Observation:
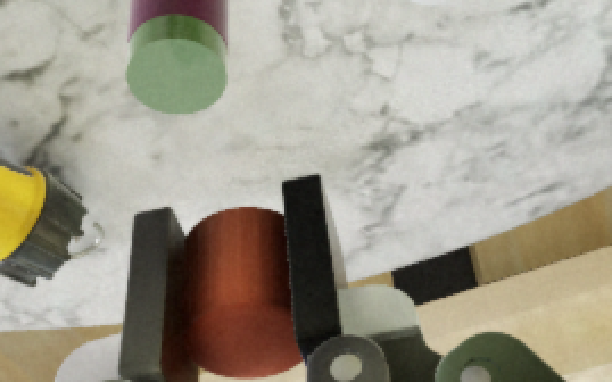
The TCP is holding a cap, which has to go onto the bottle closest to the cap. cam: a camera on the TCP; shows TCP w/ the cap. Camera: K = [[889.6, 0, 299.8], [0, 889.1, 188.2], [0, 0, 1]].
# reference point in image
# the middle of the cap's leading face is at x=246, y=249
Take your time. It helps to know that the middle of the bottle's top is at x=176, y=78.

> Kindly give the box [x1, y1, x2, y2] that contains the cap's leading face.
[183, 205, 308, 288]

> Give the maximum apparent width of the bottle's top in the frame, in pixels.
102

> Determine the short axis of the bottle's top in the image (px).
76

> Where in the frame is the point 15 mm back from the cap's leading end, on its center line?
x=248, y=312

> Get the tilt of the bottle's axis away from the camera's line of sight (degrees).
41

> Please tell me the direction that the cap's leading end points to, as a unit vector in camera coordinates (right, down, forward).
[-0.07, -0.70, 0.71]

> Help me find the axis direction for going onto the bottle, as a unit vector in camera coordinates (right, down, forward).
[-0.07, -0.74, 0.67]

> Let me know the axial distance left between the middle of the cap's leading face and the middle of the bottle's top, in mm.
34

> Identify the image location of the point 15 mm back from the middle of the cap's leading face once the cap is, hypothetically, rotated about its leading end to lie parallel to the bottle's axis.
x=248, y=315

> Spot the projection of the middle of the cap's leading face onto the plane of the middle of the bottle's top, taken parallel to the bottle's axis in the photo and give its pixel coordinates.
x=241, y=123

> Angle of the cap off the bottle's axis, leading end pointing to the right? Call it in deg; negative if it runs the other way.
0

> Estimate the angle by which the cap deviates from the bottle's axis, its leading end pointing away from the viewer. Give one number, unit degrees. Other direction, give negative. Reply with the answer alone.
3

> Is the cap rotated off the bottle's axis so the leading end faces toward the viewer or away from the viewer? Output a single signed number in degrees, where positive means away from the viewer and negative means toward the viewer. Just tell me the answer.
3

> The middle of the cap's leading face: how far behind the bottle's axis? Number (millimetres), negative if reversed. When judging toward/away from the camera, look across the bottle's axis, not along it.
13

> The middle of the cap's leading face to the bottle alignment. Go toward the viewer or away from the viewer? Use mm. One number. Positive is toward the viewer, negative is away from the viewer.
13
